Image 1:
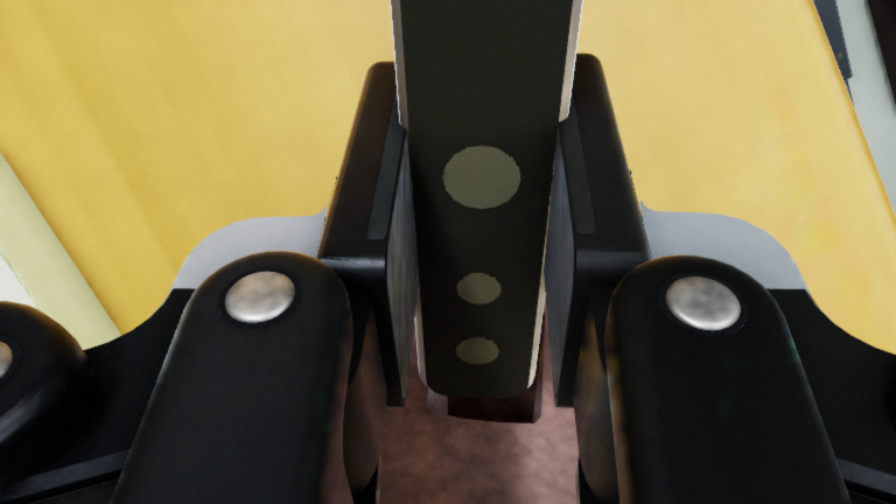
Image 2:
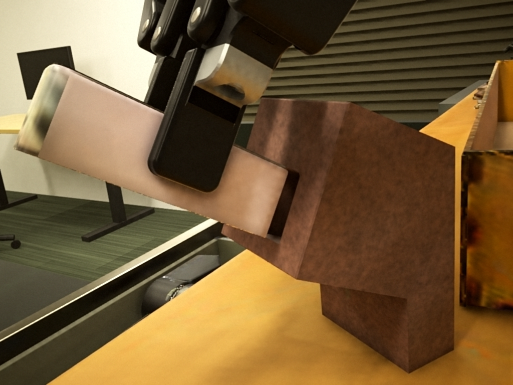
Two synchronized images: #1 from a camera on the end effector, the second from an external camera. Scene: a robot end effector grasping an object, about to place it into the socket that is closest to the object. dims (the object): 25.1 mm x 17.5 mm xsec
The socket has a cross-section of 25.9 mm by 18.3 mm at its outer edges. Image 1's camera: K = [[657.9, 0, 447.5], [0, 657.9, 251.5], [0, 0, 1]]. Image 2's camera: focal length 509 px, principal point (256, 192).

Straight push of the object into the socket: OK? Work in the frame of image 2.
Not yet. Tilt the object's rear end 6 degrees down in the image, pivoting on its leading end. Twist it 5 degrees clockwise, as seen from its rear end. Shift the object 2 mm away from the camera. Then guide it straight in.
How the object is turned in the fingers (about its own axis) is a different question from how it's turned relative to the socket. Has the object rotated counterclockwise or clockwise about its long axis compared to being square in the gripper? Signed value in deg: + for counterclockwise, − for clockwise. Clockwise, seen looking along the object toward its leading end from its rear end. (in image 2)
0
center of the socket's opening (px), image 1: (489, 359)
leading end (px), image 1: (477, 338)
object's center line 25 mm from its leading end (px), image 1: (479, 226)
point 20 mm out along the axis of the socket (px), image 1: (493, 267)
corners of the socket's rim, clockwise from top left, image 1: (446, 303), (545, 312), (541, 426), (423, 414)
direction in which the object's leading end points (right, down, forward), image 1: [0.02, 0.72, 0.69]
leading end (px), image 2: (269, 201)
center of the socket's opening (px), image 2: (276, 202)
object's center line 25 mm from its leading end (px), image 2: (208, 177)
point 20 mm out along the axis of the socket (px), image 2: (228, 189)
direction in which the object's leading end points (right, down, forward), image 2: [0.80, 0.33, 0.51]
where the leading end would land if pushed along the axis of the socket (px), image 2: (279, 204)
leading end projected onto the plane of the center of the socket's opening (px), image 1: (476, 357)
